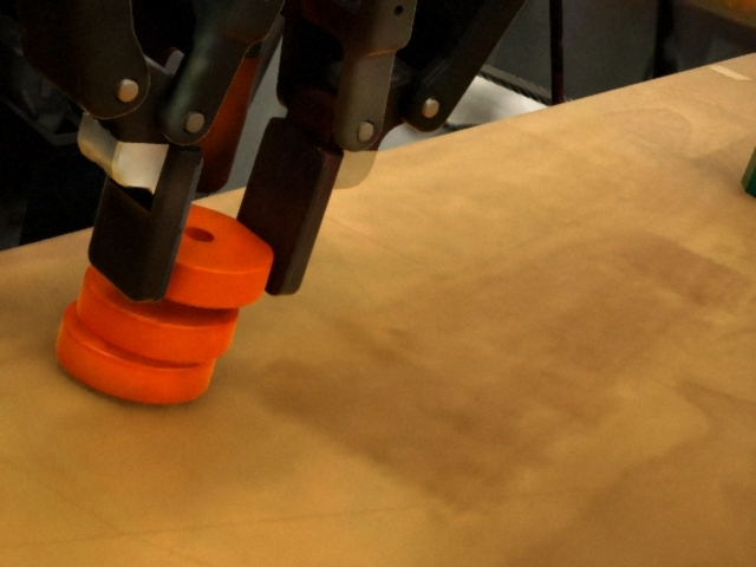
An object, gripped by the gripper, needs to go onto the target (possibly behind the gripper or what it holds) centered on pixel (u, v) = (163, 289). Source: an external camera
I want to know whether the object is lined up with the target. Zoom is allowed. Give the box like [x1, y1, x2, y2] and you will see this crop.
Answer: [20, 50, 370, 400]
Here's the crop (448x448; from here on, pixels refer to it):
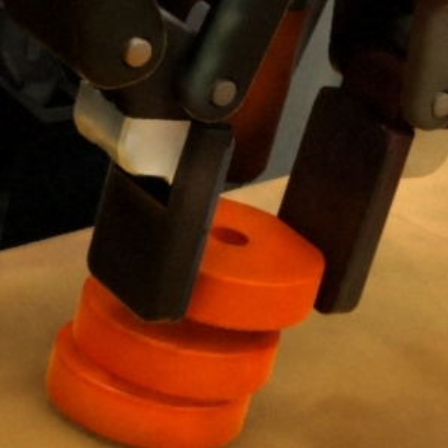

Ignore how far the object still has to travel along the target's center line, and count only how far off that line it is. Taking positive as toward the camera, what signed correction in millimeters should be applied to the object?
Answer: -2.5 mm

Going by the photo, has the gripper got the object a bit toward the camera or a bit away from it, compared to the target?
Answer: A bit toward the camera, 2.5 mm.

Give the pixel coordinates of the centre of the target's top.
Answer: (184, 305)

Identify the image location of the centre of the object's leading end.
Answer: (212, 285)

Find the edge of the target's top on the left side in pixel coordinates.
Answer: (84, 278)

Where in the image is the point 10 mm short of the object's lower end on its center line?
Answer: (226, 235)

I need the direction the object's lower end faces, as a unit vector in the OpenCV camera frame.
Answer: [-0.30, 0.88, 0.37]

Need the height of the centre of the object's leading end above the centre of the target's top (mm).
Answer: 6.5

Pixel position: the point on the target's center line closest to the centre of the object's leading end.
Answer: (193, 274)
